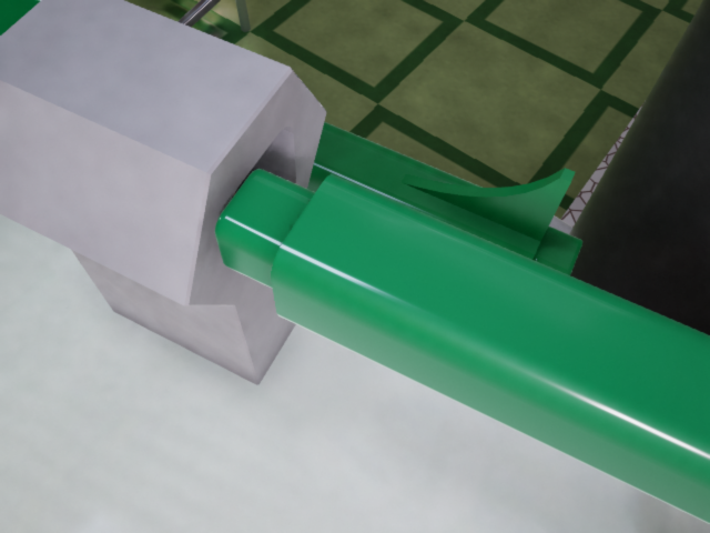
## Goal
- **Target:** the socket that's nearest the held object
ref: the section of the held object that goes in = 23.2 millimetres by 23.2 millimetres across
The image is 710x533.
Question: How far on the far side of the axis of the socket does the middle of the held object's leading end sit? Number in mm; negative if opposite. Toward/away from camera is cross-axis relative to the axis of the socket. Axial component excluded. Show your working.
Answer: Leading end at (240, 216), socket at (264, 199)
Gap along the axis ≈ 2.3 mm
Pushed straight in, it lands at (229, 212)
Its miss has a component of 26.1 px towards the camera
Scale that way ≈ 1.88 px/mm
Offset = 26.1 / 1.88 = 13.9 mm
Answer: -13.9
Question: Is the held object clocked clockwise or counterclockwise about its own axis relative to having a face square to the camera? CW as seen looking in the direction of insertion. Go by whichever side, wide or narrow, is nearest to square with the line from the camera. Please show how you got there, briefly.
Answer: Across its leading end, its midline runs from (216, 249) to (262, 185)
Square to the camera, that would run from (222, 256) to (258, 177)
So it's rolled about 27° clockwise
Answer: Clockwise
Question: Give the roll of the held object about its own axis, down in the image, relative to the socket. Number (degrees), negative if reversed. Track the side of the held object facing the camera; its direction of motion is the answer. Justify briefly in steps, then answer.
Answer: Across its leading end, its midline runs from (216, 249) to (262, 185)
Matched to the socket, that would run from (216, 249) to (262, 186)
So it's rolled about 1° down in the image
Answer: 1
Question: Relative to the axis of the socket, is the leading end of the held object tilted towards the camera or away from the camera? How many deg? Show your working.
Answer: If it were straight, the held object would be seen about 68° from end-on
It's seen about 68° from end-on
Its rear end leans 68 - 68 = 0°
Answer: 0°
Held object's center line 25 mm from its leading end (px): (359, 271)
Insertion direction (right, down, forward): [-0.89, -0.41, 0.20]
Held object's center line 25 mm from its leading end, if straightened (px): (359, 271)
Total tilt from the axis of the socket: 0°
